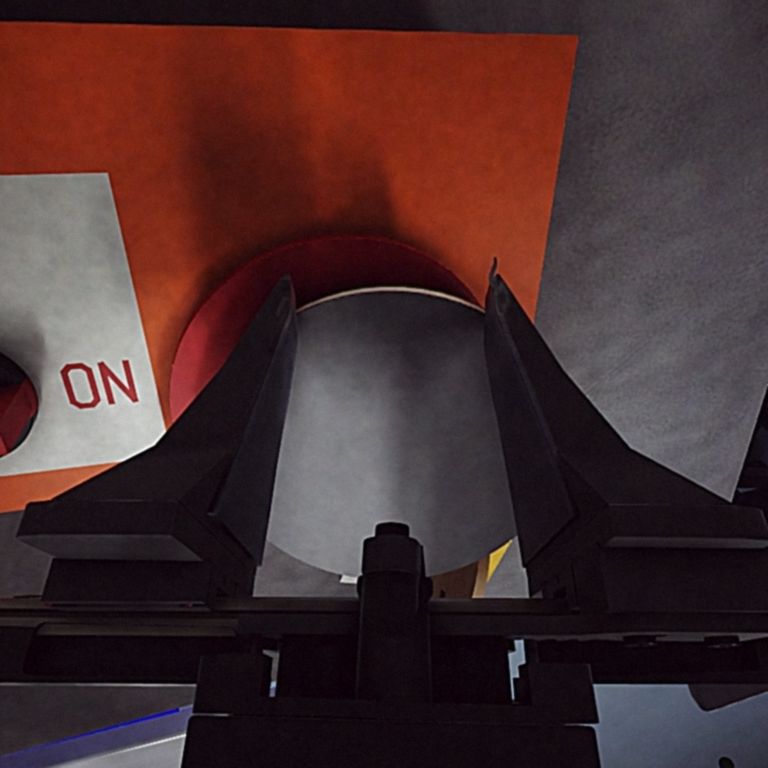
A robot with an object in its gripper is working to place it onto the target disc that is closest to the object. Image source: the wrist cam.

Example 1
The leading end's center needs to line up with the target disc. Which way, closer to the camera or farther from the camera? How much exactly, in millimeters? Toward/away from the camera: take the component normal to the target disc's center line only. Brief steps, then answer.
Leading end at (389, 447), target disc at (344, 401)
Gap along the axis ≈ 15.5 mm
Pushed straight on, it lands at (379, 421)
Its miss has a component of 30.7 px farther from the camera
Scale that way ≈ 2.38 px/mm
Offset = 30.7 / 2.38 = 12.9 mm
So: closer, 12.9 mm
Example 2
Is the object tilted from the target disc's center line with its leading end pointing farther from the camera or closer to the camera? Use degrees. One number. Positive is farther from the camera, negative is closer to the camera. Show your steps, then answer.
If it were straight, the object would be seen about 39° from end-on
It's seen about 35° from end-on
Its rear end leans 39 - 35 = 4° closer to the camera, so its leading end points farther from the camera
So: +4
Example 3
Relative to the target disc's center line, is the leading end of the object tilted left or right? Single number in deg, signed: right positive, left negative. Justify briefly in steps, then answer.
Leading end at (389, 447)
10 mm back along its center line: (389, 465)
If it were straight, that would be at (397, 465)
The difference has a component of 6.9 px left
At about 3.17 px/mm, that's 6.9 / 3.17 = 2.2 mm
Its rear end leans asin(2.2 / 10) = 13° that way, so its leading end points right
So: +13
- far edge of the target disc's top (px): (387, 513)
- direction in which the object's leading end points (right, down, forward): [0.00, -0.48, 0.87]
